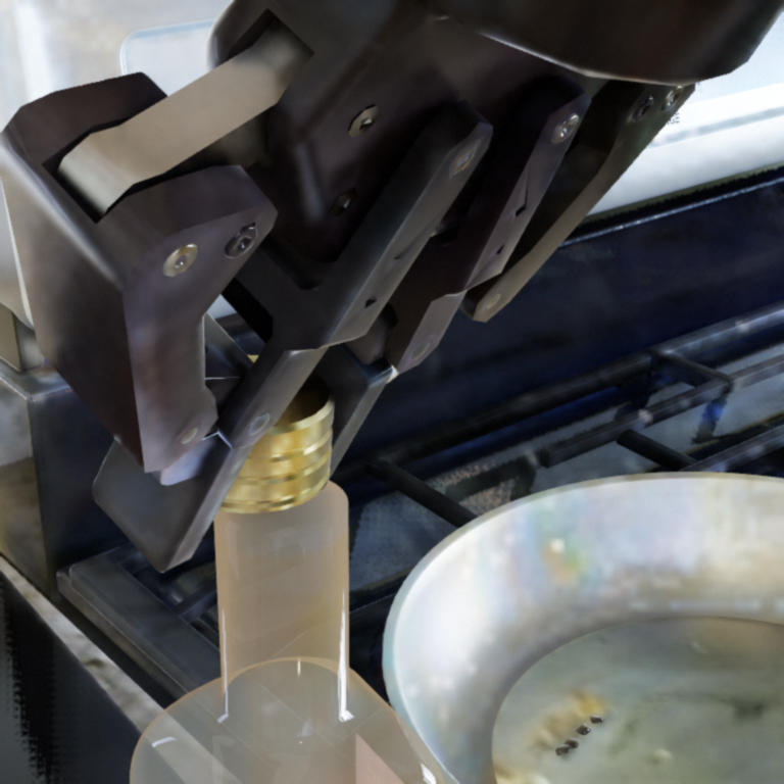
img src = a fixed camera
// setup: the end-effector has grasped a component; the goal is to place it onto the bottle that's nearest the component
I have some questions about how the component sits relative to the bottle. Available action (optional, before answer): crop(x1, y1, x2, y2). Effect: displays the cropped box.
crop(100, 310, 460, 670)
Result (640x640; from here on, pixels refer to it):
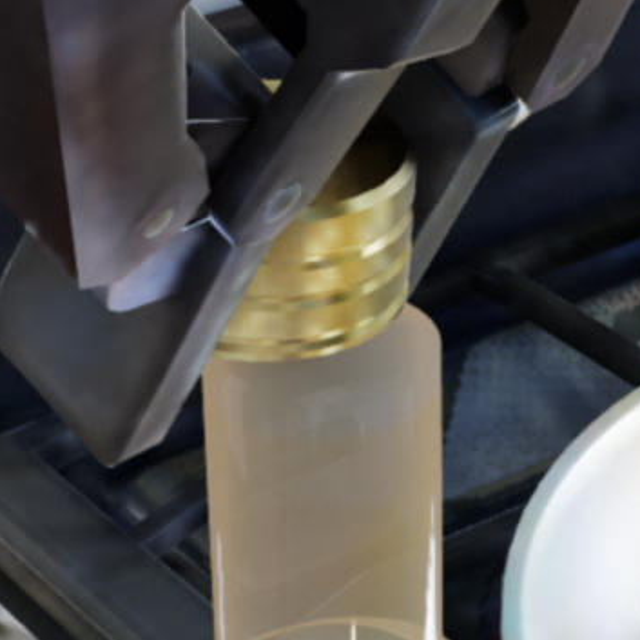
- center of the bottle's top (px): (321, 344)
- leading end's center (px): (258, 284)
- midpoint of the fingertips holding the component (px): (195, 324)
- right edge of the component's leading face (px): (407, 288)
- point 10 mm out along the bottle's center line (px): (319, 258)

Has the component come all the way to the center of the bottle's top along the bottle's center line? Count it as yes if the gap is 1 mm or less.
no
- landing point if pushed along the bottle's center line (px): (260, 329)

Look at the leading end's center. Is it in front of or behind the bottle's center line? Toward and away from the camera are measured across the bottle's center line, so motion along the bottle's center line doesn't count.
behind

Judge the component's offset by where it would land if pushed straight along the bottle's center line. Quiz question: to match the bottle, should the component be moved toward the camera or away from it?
Toward it

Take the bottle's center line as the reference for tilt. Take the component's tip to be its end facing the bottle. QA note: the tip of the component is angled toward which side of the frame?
Left

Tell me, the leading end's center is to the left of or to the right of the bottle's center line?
left

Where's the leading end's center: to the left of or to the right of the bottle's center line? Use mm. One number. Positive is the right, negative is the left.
-6
